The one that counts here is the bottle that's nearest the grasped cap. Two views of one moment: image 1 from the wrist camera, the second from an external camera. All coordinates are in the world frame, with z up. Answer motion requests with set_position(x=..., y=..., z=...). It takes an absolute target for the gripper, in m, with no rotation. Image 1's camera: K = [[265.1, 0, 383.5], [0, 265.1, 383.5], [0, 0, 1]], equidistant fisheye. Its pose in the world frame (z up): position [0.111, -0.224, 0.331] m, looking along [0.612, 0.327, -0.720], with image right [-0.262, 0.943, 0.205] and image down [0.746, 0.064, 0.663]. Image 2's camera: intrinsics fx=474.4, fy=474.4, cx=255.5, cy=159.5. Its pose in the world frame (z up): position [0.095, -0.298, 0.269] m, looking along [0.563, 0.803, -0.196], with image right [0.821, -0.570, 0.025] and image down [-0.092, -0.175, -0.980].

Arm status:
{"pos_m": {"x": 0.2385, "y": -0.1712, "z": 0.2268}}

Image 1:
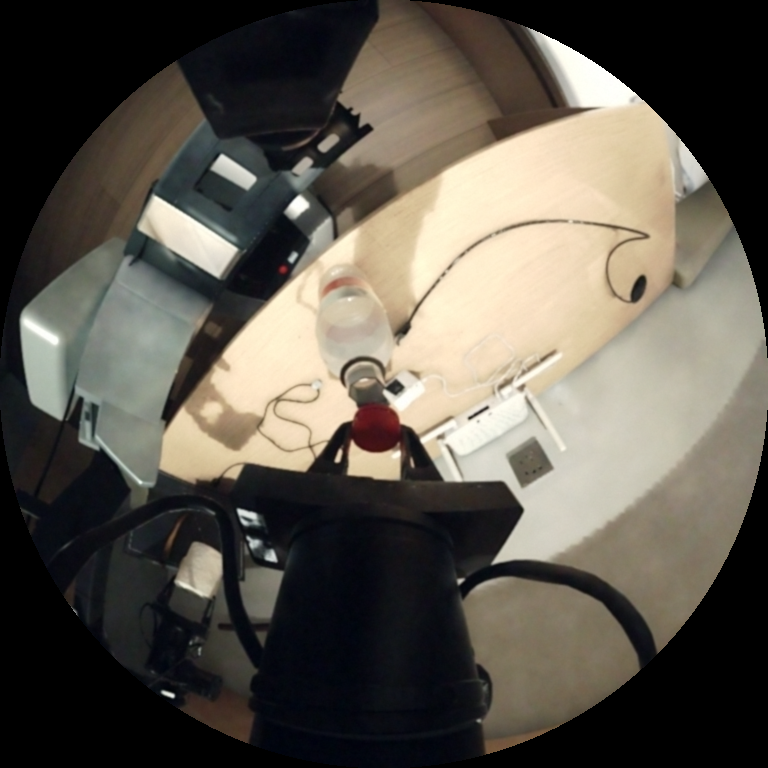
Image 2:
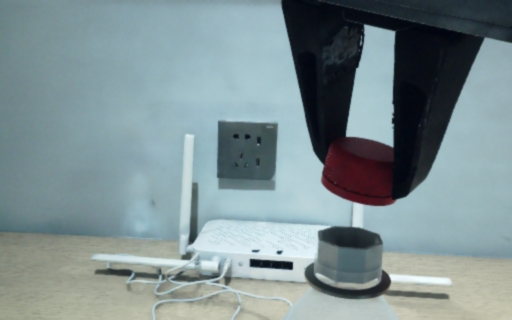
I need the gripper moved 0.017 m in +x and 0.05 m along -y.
set_position(x=0.2555, y=-0.2212, z=0.2268)
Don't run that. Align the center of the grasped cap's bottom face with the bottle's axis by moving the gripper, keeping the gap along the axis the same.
set_position(x=0.2284, y=-0.1775, z=0.2268)
